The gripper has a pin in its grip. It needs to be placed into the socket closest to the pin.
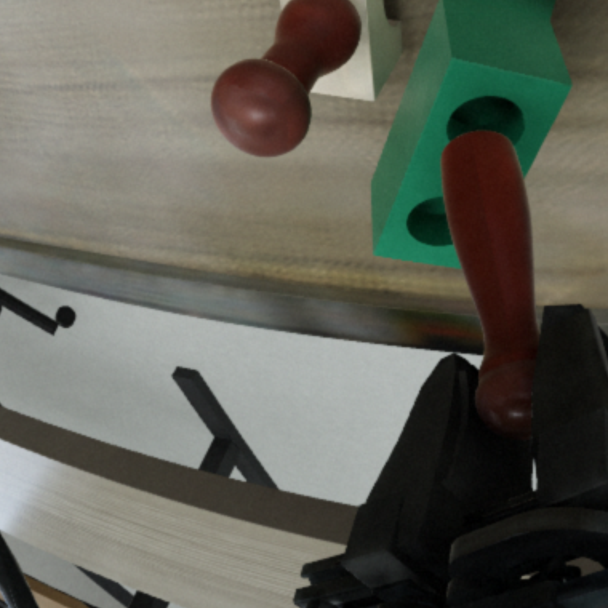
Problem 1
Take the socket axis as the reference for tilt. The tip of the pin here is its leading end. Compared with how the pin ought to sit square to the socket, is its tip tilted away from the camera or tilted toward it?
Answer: Toward it
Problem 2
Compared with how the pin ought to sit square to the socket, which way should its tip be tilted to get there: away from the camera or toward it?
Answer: Away from the camera
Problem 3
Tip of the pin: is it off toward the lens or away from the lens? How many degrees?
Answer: Toward the lens, 7°
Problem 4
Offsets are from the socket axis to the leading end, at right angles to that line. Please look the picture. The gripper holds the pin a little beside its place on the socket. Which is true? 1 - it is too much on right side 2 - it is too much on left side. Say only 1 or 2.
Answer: 2
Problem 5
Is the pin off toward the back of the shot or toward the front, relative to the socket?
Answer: Toward the front
